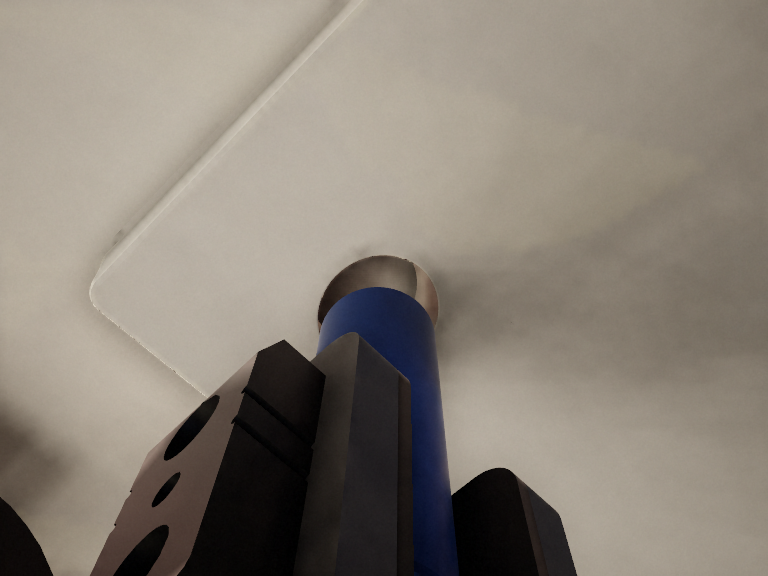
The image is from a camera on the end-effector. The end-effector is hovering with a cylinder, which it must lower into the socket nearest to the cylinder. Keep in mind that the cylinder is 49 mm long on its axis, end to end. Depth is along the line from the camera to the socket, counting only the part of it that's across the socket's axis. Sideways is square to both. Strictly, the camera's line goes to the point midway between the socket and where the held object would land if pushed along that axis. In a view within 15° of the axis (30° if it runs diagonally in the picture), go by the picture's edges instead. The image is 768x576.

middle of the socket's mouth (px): (378, 314)
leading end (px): (377, 339)
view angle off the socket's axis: 20°
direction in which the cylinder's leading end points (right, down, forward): [0.00, -0.43, 0.90]
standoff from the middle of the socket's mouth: 0.47 cm
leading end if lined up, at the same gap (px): (383, 325)
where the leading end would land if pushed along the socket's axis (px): (372, 327)
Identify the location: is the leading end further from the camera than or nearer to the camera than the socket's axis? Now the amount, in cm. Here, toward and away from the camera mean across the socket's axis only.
further, 0.14 cm
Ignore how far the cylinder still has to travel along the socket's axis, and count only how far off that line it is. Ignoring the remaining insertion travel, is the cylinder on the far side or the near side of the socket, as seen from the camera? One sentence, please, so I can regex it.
It is on the far side.
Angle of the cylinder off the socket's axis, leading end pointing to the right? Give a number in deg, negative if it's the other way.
11
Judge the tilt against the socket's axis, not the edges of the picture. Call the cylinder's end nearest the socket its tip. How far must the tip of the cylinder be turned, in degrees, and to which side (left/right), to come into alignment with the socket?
11 degrees, left
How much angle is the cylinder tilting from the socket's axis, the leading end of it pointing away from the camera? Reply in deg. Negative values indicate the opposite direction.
-5
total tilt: 13°
